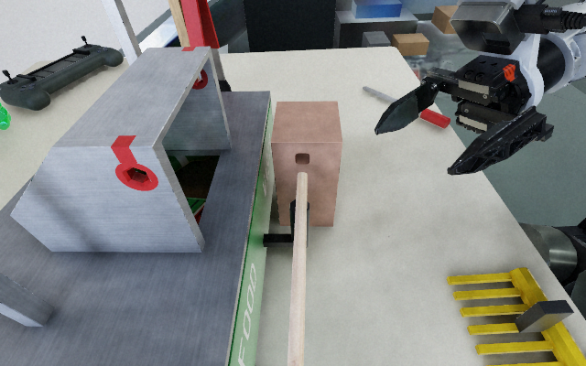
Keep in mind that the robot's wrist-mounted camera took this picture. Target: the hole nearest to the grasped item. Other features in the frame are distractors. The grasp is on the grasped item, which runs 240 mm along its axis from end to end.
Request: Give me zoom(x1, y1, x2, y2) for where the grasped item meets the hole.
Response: zoom(250, 130, 350, 230)
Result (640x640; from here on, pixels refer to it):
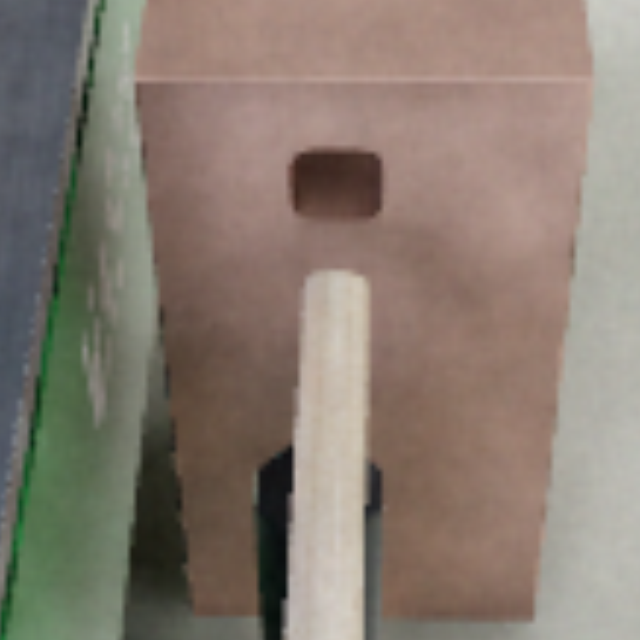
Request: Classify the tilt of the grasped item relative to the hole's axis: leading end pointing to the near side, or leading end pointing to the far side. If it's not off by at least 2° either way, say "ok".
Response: Far side
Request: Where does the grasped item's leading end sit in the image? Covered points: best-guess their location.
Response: (336, 294)
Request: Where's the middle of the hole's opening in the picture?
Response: (336, 185)
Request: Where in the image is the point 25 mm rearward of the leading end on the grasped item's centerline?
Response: (331, 433)
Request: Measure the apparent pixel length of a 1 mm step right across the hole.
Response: 7.6
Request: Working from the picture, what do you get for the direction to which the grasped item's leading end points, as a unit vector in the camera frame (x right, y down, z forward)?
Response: [0.05, -0.64, 0.77]
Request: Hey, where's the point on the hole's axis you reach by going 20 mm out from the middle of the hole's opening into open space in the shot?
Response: (334, 291)
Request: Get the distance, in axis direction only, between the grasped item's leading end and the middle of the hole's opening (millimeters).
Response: 22.3 mm
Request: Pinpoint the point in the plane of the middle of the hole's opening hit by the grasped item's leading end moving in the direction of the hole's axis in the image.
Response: (339, 175)
